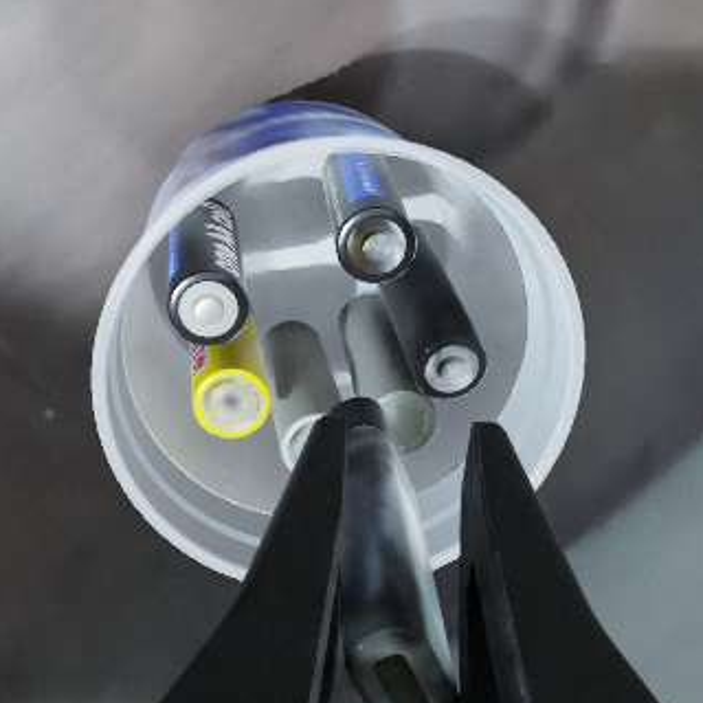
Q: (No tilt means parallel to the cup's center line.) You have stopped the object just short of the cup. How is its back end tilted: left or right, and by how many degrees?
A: Left, 5.2°

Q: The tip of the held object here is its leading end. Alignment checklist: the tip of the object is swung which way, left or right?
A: right

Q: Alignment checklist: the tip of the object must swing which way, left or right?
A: left

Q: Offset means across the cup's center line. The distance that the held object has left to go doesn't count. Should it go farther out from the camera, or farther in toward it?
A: Farther in toward the camera, 1.0 mm.
